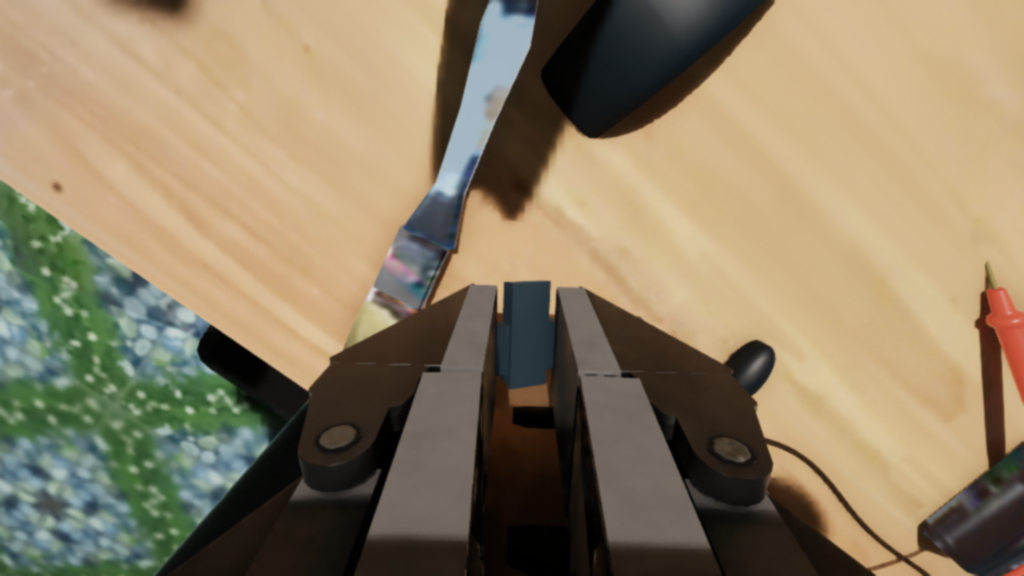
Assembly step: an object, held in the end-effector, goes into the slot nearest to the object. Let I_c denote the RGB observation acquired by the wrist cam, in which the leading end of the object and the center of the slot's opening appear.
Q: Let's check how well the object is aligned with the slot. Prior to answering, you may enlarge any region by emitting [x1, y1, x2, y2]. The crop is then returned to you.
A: [400, 240, 670, 510]
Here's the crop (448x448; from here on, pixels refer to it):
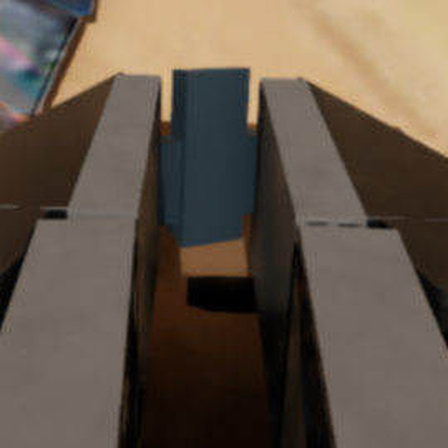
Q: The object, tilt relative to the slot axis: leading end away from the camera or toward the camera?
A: toward
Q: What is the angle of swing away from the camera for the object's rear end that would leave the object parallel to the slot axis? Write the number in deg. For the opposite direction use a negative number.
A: -7.4
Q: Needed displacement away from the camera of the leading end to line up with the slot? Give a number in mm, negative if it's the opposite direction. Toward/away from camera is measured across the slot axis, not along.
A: 6.6
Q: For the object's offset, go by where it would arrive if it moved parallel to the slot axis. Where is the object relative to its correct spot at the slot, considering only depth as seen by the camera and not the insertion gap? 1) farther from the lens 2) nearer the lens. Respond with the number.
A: 2
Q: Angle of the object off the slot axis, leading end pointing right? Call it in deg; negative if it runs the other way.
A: -0.1
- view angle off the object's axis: 66.9 deg
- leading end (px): (204, 236)
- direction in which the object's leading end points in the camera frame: [-0.02, 0.98, 0.18]
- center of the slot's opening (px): (248, 294)
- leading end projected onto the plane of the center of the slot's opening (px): (202, 318)
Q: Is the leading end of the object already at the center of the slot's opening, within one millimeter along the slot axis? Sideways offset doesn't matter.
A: no
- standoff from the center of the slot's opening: 13.6 mm
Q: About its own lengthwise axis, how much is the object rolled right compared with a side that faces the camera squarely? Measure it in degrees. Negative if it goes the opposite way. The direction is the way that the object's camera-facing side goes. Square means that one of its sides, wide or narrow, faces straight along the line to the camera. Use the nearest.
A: 25.6
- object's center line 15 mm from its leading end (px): (207, 132)
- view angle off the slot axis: 55.2 deg
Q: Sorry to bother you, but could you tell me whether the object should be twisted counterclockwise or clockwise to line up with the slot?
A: Clockwise
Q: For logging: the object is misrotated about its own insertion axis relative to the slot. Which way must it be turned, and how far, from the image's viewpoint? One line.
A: clockwise 24.9 degrees
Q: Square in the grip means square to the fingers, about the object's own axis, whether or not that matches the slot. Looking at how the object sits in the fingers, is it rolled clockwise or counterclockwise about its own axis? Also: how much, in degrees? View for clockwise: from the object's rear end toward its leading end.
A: counterclockwise, 24.3 deg
